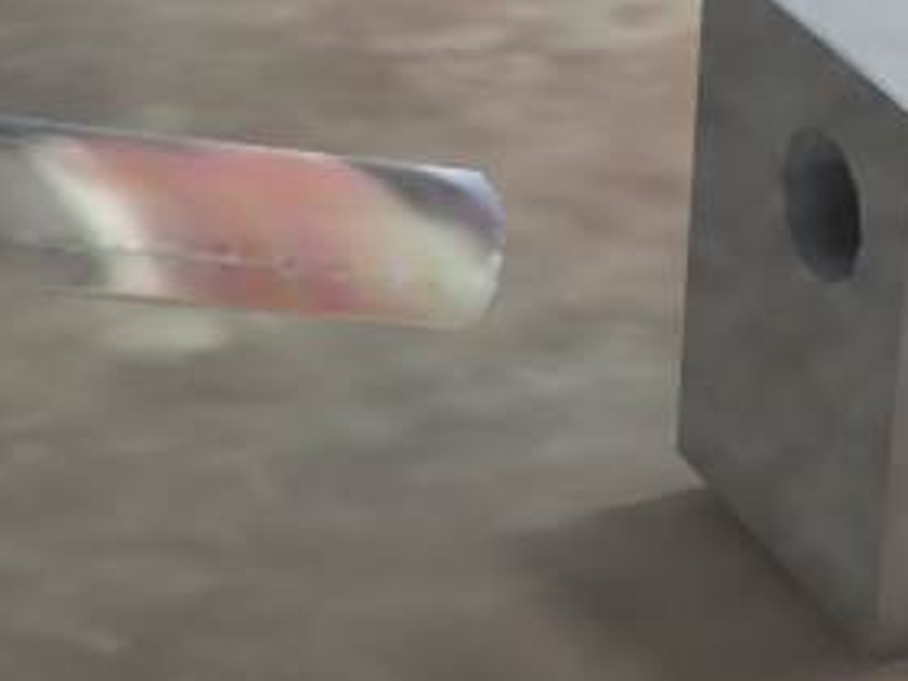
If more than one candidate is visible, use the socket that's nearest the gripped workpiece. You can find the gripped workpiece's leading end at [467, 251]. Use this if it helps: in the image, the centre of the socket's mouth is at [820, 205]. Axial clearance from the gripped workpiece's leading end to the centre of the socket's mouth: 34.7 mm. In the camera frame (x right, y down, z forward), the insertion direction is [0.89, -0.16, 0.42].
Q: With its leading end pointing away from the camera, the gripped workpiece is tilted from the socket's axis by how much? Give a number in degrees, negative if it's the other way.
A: 4.9

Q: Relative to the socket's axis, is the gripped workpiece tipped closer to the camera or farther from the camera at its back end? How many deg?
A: Closer, 4.9°

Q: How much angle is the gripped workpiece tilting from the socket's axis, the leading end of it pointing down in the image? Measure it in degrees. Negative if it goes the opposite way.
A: 15.0

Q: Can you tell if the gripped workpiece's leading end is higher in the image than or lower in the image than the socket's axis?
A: Higher
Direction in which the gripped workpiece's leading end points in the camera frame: [0.87, 0.10, 0.47]
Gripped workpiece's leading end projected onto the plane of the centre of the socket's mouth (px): [817, 185]
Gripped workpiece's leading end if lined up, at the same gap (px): [471, 272]
